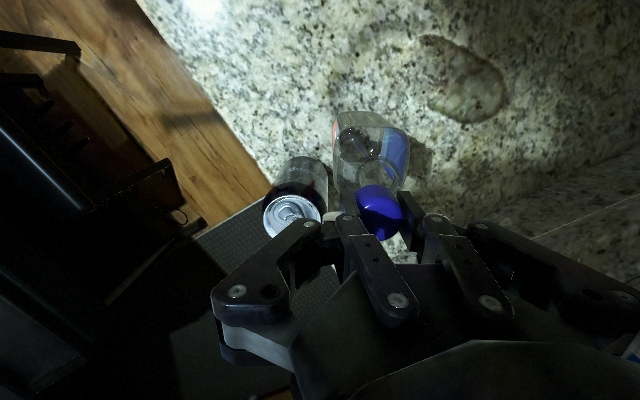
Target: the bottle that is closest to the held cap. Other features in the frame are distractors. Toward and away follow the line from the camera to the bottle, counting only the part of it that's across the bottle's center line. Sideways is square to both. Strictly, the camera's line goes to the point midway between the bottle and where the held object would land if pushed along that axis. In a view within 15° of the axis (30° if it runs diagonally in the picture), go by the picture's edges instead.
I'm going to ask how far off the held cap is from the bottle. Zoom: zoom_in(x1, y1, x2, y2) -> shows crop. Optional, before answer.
zoom_in(330, 130, 440, 240)
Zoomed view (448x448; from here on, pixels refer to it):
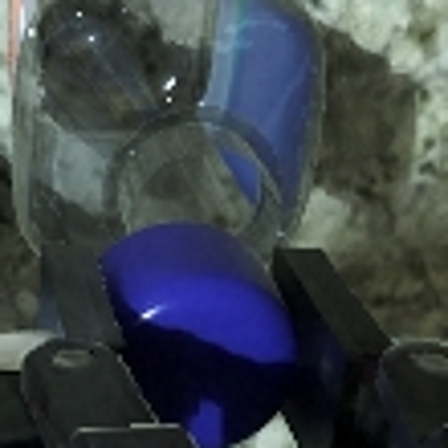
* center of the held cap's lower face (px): (172, 310)
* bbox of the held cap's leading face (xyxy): [73, 220, 271, 392]
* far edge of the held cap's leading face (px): (203, 385)
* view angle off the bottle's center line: 23.2 deg
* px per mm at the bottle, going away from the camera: 5.6
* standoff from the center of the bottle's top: 13.3 mm
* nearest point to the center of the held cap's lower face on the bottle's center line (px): (220, 253)
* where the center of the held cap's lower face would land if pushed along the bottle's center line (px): (161, 276)
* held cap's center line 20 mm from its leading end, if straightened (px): (192, 371)
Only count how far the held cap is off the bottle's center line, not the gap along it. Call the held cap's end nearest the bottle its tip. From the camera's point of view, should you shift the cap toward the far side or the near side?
The near side
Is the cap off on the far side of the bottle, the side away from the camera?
Yes
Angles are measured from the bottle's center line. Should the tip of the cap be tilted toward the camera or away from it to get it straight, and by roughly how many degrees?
Away from the camera, 5.4°
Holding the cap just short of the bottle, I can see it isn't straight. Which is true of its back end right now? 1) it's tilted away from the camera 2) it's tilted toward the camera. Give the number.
1
